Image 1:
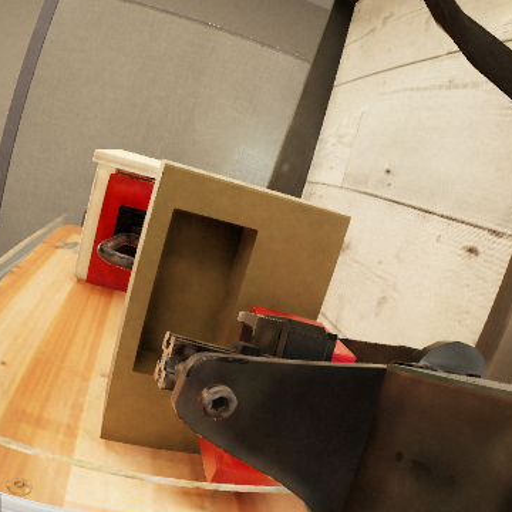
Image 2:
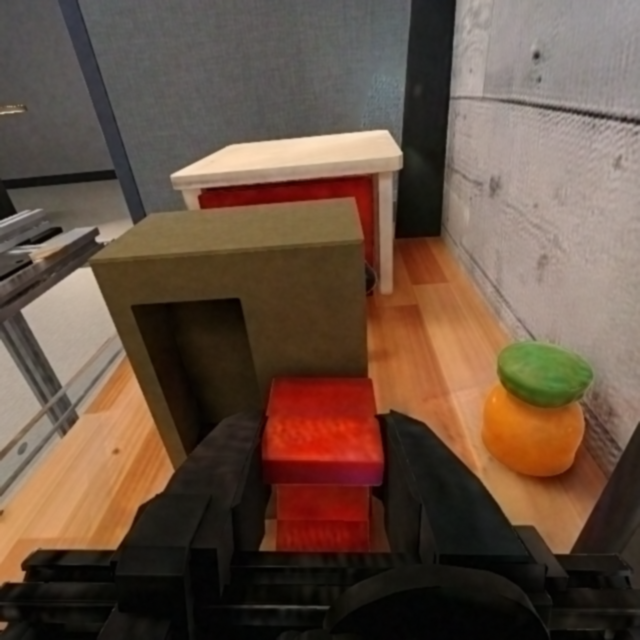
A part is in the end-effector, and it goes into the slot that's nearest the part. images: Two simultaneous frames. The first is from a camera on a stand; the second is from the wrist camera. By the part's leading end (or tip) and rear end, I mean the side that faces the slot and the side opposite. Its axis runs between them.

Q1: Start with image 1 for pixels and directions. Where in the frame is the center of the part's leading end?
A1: (257, 382)
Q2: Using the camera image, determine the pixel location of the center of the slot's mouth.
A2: (192, 304)
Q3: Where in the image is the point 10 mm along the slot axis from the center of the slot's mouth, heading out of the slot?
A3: (195, 315)
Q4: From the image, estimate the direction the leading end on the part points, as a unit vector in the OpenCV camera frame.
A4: [-0.22, -0.15, 0.96]
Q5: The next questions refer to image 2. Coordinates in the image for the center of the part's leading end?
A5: (323, 448)
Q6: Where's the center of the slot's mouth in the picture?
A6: (210, 391)
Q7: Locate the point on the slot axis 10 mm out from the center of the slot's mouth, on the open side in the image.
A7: (201, 414)
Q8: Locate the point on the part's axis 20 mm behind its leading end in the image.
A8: (322, 504)
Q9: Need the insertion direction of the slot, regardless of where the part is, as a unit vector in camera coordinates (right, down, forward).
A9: [0.02, -0.51, 0.86]
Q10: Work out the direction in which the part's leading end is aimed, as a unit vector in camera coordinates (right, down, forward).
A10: [0.02, -0.52, 0.86]
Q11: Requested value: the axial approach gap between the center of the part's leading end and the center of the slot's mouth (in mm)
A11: 1
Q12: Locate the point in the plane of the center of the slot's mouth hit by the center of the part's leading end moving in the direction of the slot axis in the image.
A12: (323, 445)
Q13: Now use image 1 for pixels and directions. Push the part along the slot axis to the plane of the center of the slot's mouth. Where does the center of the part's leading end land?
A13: (257, 380)
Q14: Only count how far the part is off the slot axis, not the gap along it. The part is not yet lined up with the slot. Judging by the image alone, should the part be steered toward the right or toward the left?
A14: Toward the left
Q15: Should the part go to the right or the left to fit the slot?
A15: It should go to the left.
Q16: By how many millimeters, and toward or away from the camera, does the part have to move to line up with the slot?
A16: 39 mm toward the camera.
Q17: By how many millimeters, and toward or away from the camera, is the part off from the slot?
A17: 39 mm away from the camera.
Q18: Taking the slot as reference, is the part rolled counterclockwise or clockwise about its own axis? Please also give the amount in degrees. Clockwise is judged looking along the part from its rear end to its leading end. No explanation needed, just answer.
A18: 4 degrees clockwise
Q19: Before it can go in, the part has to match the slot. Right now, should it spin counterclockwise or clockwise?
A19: counterclockwise
